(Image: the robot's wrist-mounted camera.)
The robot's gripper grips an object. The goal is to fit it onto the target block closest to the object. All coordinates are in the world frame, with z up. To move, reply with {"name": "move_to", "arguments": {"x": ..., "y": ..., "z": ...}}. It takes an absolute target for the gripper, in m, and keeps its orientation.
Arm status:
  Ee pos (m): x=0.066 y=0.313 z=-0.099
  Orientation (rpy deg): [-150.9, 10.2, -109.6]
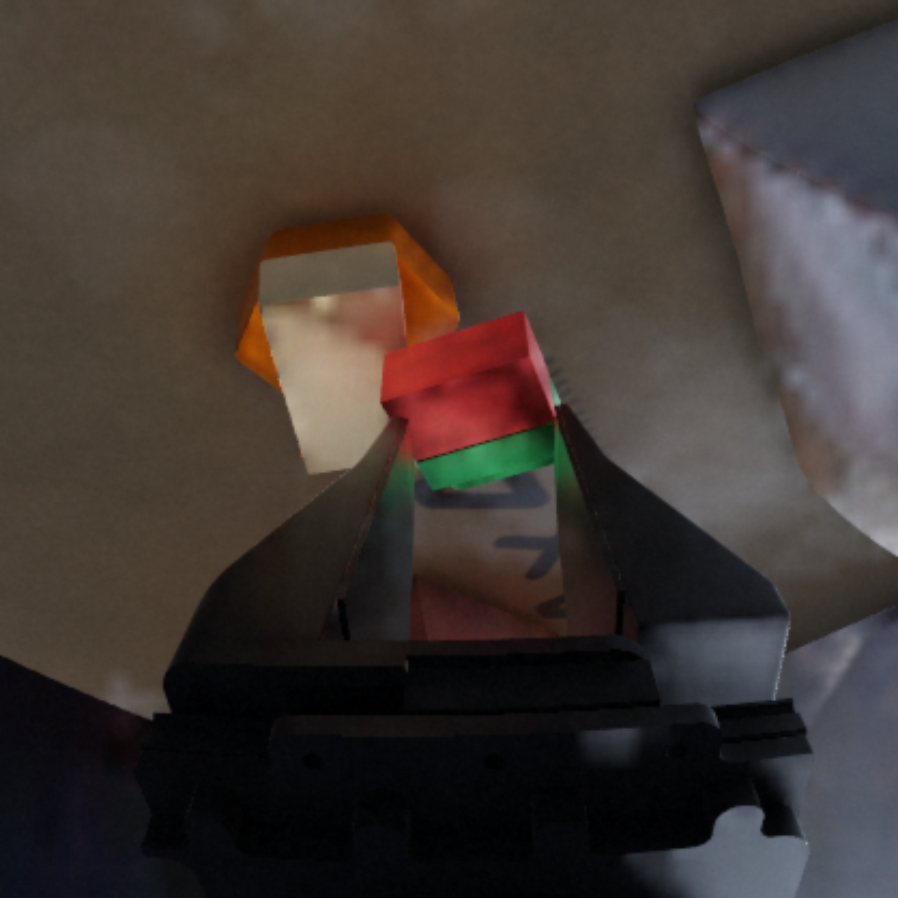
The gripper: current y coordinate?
0.313 m
